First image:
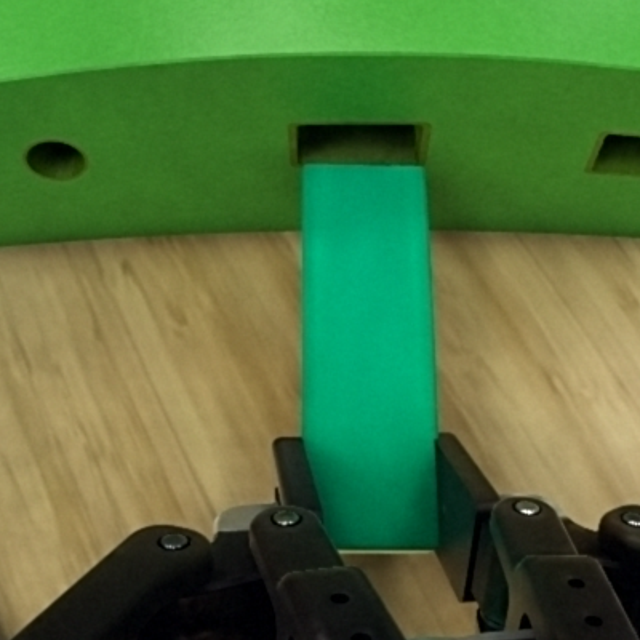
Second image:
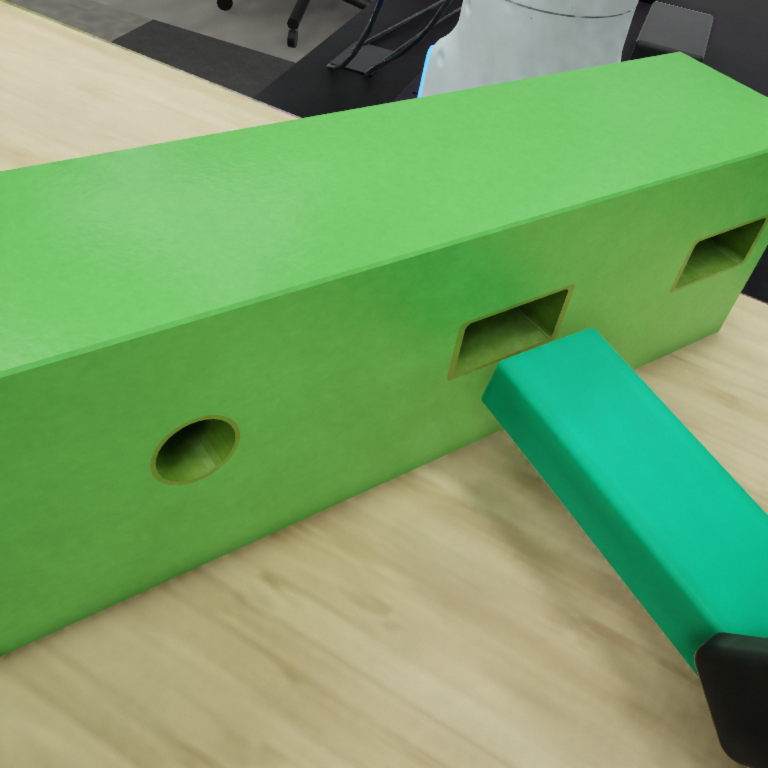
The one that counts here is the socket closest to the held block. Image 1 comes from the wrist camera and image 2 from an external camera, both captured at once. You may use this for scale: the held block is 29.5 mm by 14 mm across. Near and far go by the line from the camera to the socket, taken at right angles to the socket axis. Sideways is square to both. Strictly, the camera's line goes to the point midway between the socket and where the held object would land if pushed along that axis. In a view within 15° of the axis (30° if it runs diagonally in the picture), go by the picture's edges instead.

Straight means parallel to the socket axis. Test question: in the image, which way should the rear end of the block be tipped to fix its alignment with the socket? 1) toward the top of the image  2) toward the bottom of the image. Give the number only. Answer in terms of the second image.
1
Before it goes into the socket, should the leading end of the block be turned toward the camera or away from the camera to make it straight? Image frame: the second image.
away
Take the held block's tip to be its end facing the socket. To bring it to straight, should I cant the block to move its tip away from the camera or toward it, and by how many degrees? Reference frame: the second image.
Tip away from the camera, 5°
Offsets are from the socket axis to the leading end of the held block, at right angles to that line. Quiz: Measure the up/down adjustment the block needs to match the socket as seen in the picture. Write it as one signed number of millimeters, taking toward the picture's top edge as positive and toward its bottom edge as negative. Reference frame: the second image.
+1.1 mm
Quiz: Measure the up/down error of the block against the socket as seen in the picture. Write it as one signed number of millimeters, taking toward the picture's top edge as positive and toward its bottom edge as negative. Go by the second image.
-1.1 mm
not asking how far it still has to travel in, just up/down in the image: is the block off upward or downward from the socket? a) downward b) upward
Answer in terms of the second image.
a
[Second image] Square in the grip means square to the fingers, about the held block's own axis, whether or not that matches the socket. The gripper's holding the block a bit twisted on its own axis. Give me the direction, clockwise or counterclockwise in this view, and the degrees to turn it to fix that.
Clockwise, 6°
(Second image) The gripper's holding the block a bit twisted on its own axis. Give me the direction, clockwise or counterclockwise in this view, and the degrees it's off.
Counterclockwise, 6°
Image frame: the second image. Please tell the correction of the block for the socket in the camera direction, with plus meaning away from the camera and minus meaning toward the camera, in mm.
-1.6 mm
